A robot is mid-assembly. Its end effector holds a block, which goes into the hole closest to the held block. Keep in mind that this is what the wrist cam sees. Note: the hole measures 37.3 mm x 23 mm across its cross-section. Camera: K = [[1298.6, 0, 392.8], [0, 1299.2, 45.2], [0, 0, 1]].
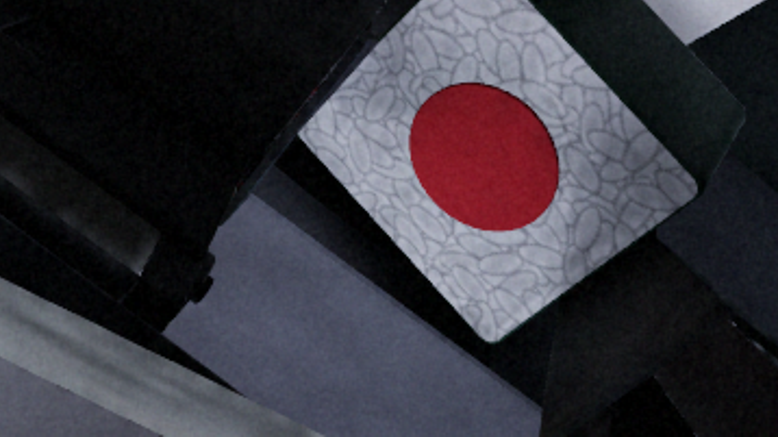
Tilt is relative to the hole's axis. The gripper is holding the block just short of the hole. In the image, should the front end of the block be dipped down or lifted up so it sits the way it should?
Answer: up
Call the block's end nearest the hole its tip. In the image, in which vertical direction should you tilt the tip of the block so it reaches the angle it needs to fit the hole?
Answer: Up
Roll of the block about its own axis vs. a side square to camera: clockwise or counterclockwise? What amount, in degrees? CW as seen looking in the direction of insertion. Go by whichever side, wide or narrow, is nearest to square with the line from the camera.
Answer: 3.0 deg counterclockwise
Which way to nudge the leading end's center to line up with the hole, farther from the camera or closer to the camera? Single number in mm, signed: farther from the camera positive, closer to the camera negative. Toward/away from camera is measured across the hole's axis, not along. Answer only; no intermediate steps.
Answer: +2.8
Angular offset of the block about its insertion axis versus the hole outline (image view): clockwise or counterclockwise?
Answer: clockwise
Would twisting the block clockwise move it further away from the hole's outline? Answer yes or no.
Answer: Yes
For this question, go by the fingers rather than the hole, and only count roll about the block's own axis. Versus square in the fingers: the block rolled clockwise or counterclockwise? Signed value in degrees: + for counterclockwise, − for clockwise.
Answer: -14.0
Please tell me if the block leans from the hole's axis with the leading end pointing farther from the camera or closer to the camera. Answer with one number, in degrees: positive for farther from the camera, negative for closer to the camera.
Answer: +3.2
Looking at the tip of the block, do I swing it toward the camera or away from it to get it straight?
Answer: Toward
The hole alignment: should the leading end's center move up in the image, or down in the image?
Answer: up
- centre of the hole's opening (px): (389, 184)
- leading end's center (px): (424, 201)
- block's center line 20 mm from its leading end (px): (525, 114)
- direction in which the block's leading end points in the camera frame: [-0.59, 0.59, 0.56]
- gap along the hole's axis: 4.7 mm
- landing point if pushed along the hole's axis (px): (401, 220)
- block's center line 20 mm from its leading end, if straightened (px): (533, 116)
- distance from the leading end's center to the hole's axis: 5.4 mm
